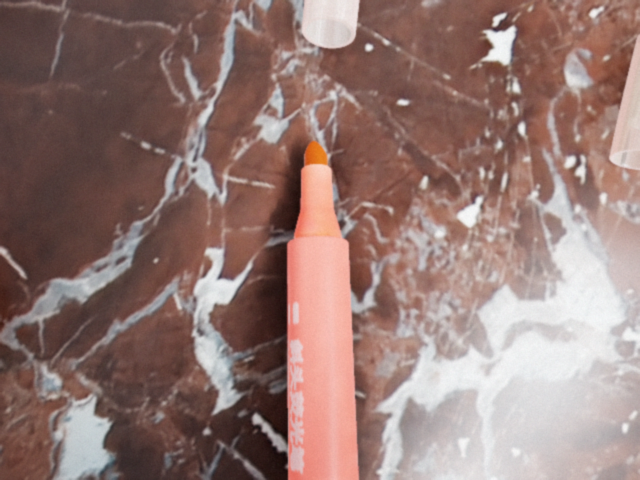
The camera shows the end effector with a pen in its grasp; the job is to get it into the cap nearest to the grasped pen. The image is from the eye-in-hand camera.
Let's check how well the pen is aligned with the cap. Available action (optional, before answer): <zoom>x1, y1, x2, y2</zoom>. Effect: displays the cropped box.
<zoom>200, 0, 510, 310</zoom>
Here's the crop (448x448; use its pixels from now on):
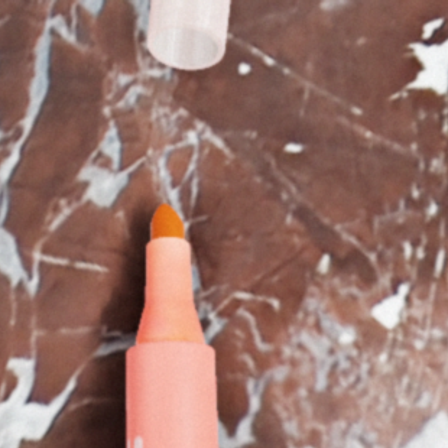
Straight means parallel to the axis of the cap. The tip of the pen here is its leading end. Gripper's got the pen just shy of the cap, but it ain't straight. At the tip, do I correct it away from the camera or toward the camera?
Toward
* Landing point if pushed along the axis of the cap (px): [184, 48]
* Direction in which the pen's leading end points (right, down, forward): [-0.02, -0.97, 0.25]
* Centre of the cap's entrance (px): [185, 48]
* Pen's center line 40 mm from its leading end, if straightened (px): [143, 433]
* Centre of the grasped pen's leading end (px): [167, 209]
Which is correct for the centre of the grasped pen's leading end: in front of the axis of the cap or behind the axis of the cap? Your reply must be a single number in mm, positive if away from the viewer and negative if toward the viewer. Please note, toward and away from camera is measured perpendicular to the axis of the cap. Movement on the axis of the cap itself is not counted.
+0.2
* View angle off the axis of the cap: 58.2°
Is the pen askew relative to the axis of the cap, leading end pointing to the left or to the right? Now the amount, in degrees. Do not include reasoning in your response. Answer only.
Left, 6.8°
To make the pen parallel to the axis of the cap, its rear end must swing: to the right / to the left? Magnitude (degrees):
Left, 6.8°
